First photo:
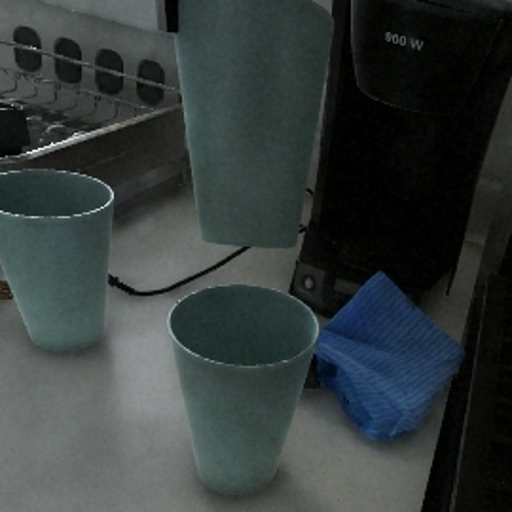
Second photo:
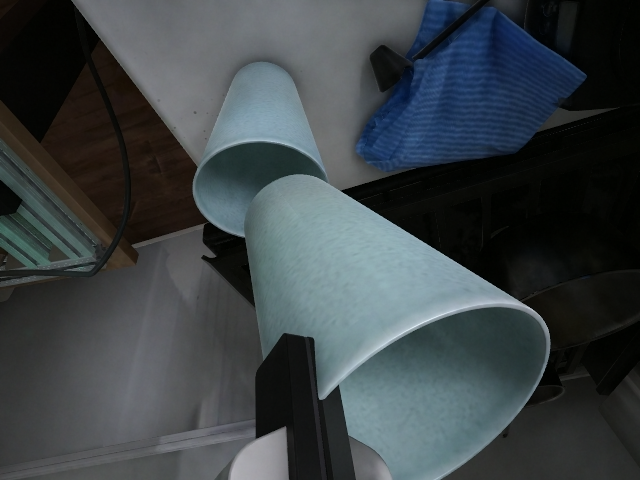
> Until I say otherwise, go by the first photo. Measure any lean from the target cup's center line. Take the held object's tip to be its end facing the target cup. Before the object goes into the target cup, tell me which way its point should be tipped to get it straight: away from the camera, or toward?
Away

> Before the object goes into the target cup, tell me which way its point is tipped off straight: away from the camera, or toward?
Toward

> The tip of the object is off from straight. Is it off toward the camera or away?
toward

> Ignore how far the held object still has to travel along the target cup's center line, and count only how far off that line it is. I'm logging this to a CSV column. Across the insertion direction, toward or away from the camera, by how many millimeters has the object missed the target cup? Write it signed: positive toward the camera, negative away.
-26

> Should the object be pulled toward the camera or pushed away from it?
pulled

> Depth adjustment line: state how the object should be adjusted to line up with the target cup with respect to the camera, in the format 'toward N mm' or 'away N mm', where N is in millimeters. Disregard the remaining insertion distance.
toward 26 mm

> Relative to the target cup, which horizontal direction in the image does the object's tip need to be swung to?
Left
